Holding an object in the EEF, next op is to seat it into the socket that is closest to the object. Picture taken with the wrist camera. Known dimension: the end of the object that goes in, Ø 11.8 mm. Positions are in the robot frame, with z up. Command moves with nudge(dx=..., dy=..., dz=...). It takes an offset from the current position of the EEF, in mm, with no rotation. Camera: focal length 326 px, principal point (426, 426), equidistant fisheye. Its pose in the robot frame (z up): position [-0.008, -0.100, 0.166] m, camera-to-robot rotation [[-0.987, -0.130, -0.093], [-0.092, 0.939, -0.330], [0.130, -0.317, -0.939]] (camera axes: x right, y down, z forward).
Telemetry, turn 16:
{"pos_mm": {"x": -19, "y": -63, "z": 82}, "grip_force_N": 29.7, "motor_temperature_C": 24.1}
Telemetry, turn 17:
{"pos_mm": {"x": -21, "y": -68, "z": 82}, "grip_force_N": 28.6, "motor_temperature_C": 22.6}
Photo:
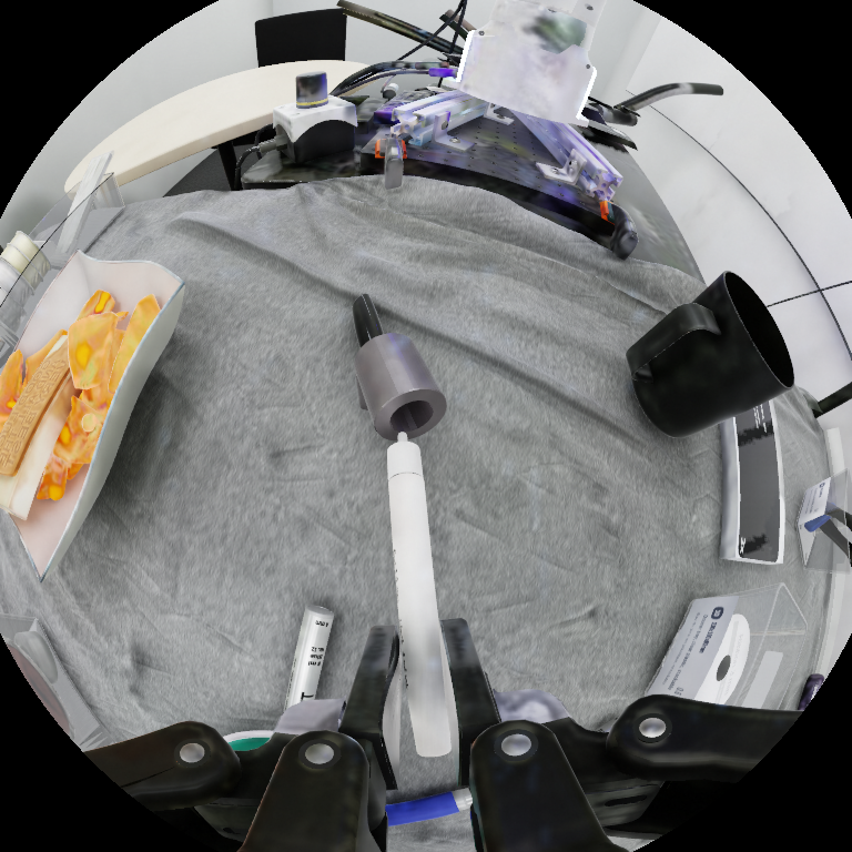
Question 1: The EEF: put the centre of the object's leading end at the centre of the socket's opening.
nudge(dx=-3, dy=-5, dz=5)
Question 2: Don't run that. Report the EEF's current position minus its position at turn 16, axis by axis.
{"x": -2, "y": -5, "z": 0}
